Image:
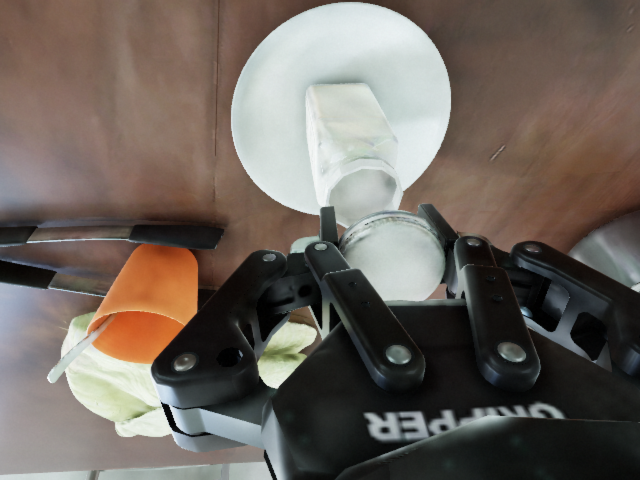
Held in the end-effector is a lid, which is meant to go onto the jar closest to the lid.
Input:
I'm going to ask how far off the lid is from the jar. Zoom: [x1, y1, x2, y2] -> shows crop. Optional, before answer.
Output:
[290, 110, 510, 330]
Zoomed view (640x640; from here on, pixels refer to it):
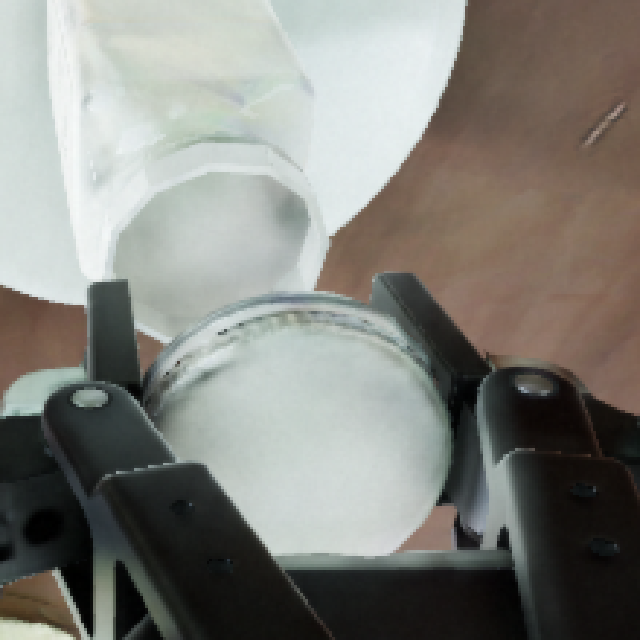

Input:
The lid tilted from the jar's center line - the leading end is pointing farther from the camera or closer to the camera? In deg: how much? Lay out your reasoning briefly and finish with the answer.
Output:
Leading end at (282, 430)
10 mm back along its center line: (295, 470)
If it were straight, that would be at (300, 483)
The difference has a component of 12.5 px closer to the camera
At about 4.62 px/mm, that's 12.5 / 4.62 = 2.7 mm
Its tail end leans asin(2.7 / 10) = 16° that way, so its leading end points farther from the camera
=> 16° farther

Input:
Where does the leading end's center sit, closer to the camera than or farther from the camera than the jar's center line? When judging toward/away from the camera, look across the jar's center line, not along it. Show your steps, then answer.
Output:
Leading end at (282, 430), jar at (215, 261)
Gap along the axis ≈ 37.4 mm
Pushed straight on, it lands at (229, 271)
Its miss has a component of 13.7 px farther from the camera
Scale that way ≈ 4.58 px/mm
Offset = 13.7 / 4.58 = 3.0 mm
=> farther

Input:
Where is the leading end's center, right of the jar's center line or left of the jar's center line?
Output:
right
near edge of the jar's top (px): (185, 170)
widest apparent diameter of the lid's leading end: 315 px
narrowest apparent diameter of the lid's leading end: 260 px
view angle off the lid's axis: 34°
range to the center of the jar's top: 17.3 cm
